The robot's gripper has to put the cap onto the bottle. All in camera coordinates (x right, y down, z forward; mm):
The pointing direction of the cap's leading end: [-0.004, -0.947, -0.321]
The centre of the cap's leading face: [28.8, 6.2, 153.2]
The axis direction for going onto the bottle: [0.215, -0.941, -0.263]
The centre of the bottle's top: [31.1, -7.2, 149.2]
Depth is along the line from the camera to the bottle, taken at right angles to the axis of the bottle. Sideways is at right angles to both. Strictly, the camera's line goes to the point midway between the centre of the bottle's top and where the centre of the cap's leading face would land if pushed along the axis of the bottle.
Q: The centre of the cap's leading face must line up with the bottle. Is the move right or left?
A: left
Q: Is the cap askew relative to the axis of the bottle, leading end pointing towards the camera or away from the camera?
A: towards
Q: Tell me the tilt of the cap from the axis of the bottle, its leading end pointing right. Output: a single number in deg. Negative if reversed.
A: -11
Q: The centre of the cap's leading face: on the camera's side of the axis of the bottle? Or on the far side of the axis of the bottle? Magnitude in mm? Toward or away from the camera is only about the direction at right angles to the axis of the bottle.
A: far side, 0.5 mm
